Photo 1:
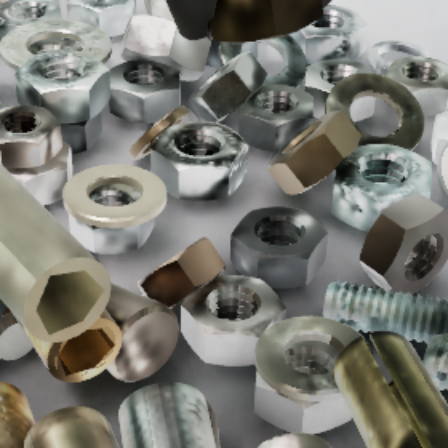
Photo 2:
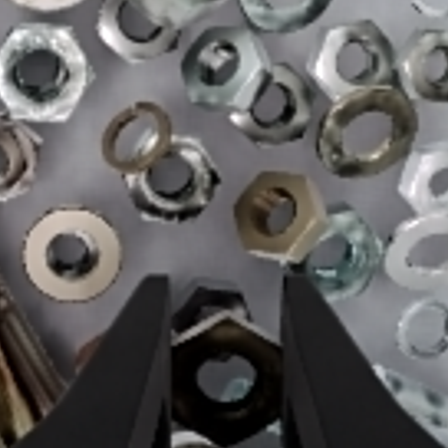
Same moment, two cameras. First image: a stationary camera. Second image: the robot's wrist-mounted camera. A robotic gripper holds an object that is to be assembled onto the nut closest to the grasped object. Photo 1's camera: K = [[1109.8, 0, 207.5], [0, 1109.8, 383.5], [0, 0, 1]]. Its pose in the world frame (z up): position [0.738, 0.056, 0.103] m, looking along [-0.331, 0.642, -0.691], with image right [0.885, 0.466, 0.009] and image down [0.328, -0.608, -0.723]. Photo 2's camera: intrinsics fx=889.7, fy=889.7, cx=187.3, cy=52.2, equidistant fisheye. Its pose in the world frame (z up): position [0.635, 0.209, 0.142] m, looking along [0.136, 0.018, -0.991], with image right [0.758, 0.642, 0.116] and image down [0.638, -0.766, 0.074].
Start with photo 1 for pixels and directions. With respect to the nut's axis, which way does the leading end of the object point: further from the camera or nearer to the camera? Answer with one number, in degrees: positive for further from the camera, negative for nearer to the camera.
-10
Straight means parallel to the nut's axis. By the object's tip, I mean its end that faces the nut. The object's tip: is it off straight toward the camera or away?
Toward, by 10°.
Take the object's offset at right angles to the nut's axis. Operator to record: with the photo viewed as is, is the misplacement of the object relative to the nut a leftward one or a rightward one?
Leftward
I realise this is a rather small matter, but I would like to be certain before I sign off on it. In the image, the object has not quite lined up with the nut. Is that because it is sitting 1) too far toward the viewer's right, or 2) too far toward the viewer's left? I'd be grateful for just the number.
2
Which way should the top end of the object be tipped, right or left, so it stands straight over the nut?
It should be tipped right.
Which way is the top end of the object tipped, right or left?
It's tipped left.
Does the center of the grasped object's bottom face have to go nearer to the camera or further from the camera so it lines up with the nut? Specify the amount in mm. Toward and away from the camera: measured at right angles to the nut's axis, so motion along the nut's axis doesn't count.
nearer, 4.3 mm
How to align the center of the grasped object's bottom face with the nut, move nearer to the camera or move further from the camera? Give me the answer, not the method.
nearer
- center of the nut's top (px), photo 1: [280, 230]
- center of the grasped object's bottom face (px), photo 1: [261, 25]
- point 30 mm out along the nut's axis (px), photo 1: [292, 39]
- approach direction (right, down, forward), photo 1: [-0.01, 0.72, 0.69]
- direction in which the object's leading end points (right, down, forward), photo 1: [0.17, 0.83, 0.54]
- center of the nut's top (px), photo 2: [213, 326]
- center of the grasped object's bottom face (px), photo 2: [225, 372]
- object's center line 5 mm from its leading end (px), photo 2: [226, 381]
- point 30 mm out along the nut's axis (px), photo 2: [246, 408]
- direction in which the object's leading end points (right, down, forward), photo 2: [0.02, 0.14, 0.99]
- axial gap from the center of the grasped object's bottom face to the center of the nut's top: 29.6 mm
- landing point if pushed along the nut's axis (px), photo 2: [196, 296]
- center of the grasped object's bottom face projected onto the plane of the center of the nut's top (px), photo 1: [253, 211]
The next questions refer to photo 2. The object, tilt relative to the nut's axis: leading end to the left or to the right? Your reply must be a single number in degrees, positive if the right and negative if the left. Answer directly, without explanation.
3
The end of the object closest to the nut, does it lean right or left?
It leans right.
